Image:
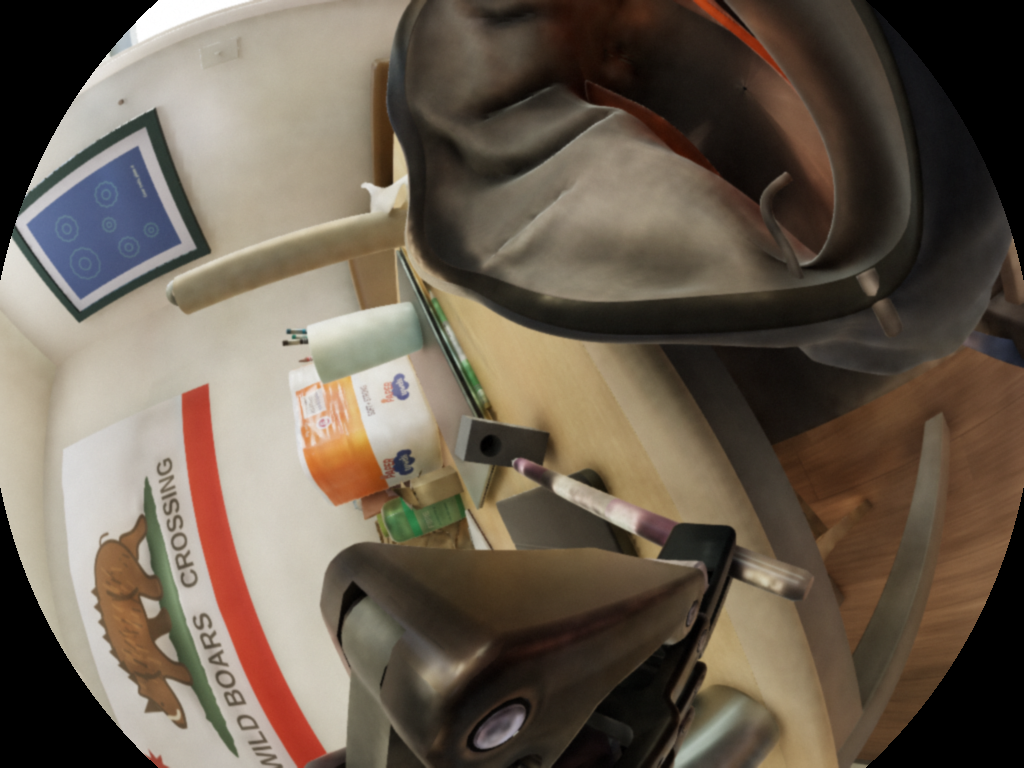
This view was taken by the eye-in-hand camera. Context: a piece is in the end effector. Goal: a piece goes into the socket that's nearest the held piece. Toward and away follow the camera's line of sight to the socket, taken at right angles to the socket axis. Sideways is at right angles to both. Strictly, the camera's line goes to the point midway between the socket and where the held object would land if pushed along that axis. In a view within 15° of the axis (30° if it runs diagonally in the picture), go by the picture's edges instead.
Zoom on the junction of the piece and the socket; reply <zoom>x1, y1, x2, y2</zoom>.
<zoom>450, 420, 550, 520</zoom>
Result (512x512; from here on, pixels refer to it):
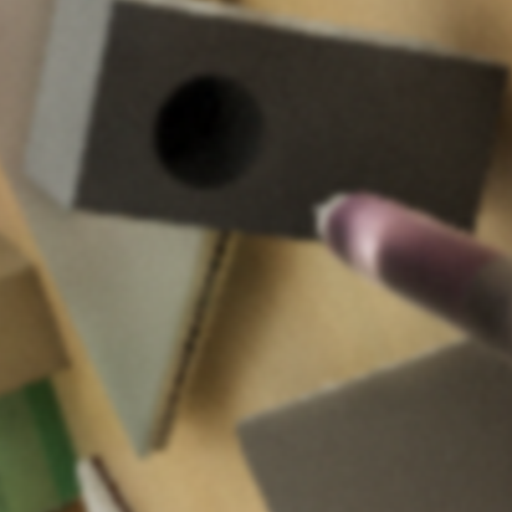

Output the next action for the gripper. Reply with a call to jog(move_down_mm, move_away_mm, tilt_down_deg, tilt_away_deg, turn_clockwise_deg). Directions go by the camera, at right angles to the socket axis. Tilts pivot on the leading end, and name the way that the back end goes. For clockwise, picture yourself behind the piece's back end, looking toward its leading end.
jog(-1.7, -10.2, 1, -1, 0)
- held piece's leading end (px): (317,208)
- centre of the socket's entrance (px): (209,132)
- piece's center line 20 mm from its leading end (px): (390,245)
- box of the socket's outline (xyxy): [154, 74, 264, 189]
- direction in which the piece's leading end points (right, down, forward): [-0.43, -0.03, 0.90]
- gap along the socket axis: 18 mm
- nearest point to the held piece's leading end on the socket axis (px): (261,161)
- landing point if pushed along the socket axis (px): (263,177)
